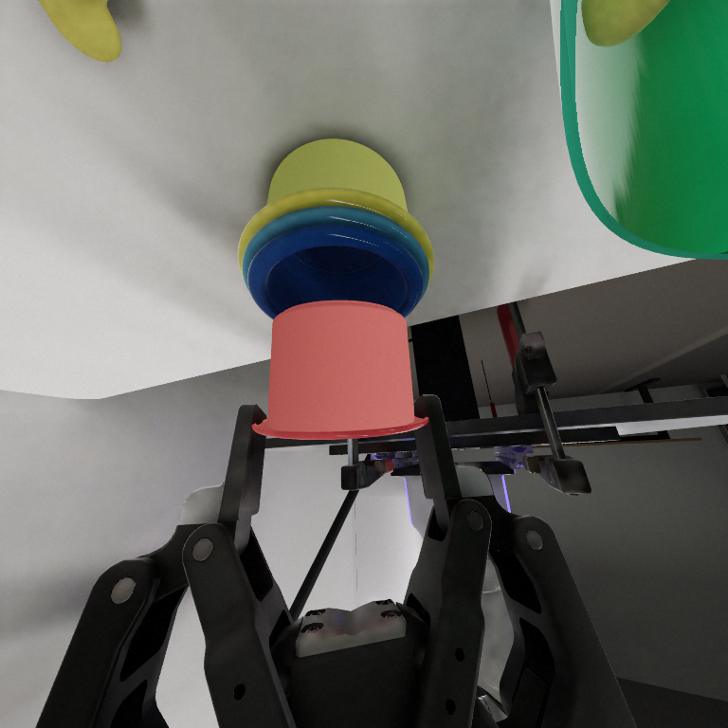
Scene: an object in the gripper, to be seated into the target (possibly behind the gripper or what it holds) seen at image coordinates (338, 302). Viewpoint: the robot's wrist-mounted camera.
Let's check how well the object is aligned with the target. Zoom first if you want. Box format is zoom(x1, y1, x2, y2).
zoom(180, 210, 490, 520)
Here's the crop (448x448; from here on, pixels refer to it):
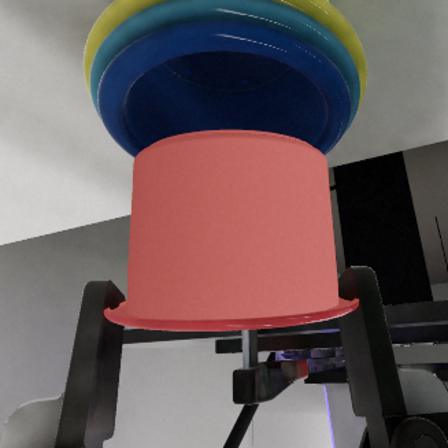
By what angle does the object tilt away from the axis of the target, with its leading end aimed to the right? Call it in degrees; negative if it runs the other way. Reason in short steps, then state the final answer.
Leading end at (232, 160)
30 mm back along its center line: (234, 260)
If it were straight, that would be at (233, 257)
The difference has a component of 0.8 px to the right
At about 3.57 px/mm, that's 0.8 / 3.57 = 0.2 mm
Its tail end leans asin(0.2 / 30) = 0° that way
Answer: 0
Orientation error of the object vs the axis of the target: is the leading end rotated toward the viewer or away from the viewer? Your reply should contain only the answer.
toward
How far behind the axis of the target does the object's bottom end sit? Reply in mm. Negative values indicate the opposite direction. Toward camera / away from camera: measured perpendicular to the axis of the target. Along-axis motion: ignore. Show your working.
Leading end at (232, 160), target at (229, 133)
Gap along the axis ≈ 9.1 mm
Pushed straight in, it lands at (232, 134)
Its miss has a component of 1.6 px away from the viewer
Scale that way ≈ 1.9 px/mm
Offset = 1.6 / 1.9 = 0.8 mm
Answer: 0.8
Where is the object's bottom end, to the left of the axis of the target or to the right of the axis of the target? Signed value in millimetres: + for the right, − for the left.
1.0
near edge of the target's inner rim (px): (227, 52)
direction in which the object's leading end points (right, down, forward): [-0.03, -0.99, 0.11]
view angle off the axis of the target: 55°
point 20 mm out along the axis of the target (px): (229, 192)
